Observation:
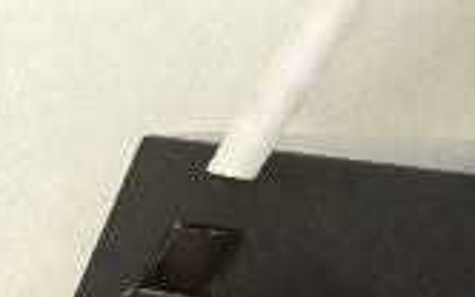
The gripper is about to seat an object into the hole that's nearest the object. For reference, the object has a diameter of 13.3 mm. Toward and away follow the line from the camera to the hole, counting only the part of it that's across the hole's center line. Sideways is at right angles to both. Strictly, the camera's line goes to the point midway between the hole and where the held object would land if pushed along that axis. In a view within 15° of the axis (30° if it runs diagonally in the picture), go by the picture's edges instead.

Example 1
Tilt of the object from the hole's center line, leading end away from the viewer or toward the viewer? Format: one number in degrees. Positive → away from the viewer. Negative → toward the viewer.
1

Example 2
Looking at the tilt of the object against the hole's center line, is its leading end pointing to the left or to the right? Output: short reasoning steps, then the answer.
Leading end at (229,174)
30 mm back along its center line: (302,59)
If it were straight, that would be at (289,58)
The difference has a component of 13.7 px to the right
At about 4.3 px/mm, that's 13.7 / 4.3 = 3.2 mm
Its tail end leans asin(3.2 / 30) = 6° that way, so its leading end points to the left
So: Left

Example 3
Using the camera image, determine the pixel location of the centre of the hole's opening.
(209,228)

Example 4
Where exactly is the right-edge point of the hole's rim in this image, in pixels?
(234,231)

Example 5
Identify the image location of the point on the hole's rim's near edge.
(208,231)

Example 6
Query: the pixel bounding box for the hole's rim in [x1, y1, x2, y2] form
[185, 224, 233, 232]

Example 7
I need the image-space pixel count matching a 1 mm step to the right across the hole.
3.6

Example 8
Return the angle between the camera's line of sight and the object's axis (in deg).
85

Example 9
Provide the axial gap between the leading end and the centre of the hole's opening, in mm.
15.5

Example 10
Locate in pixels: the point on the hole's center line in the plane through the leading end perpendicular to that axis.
(237,175)

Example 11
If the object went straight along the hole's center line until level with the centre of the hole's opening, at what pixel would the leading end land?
(202,226)

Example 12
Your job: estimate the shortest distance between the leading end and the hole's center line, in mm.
3.7
